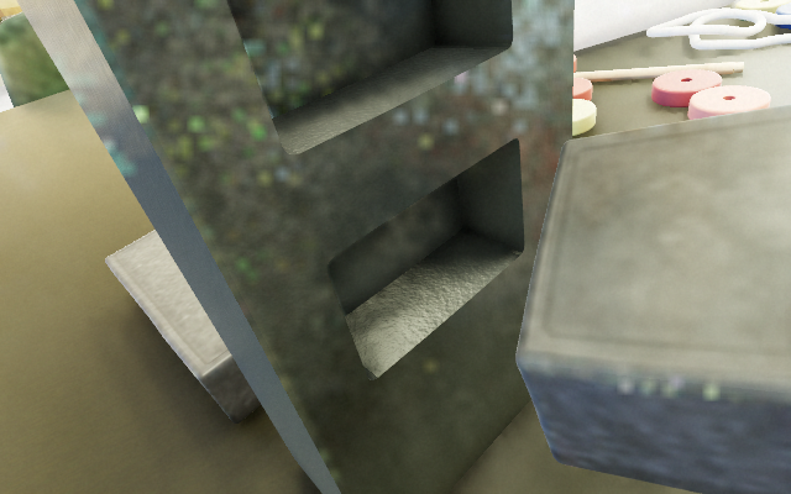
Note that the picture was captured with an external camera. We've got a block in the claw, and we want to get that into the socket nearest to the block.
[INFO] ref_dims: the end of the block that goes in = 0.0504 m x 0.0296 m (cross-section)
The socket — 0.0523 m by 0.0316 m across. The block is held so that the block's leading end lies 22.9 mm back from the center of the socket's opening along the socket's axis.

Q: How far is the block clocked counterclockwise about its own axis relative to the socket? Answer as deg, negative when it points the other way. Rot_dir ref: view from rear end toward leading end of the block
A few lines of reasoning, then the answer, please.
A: Across its leading end, its midline runs from [529, 419] to [570, 197]
Matched to the socket, that would run from [523, 401] to [574, 214]
So it's rolled about 10° counterclockwise
So: 10
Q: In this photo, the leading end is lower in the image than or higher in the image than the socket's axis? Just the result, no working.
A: higher
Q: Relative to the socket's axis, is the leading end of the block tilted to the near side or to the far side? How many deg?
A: 9 degrees to the near side
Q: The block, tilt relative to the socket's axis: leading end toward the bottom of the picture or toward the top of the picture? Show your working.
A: Leading end at [554, 287]
20 mm back along its center line: [690, 288]
If it were straight, that would be at [677, 338]
The difference has a component of 53.0 px toward the top of the picture
At about 6.77 px/mm, that's 53.0 / 6.77 = 7.8 mm
Its rear end leans asin(7.8 / 20) = 23° that way, so its leading end points toward the bottom of the picture
So: down
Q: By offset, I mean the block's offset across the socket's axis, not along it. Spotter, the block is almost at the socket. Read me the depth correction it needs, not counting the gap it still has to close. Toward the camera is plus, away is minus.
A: +1.6 mm
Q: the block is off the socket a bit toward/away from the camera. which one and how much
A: away, 1.6 mm
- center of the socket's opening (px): [446, 256]
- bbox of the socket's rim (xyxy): [323, 134, 525, 386]
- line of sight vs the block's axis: 77 degrees
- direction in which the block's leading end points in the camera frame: [-0.85, 0.04, 0.53]
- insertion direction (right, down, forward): [-0.66, -0.32, 0.68]
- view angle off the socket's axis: 53 degrees
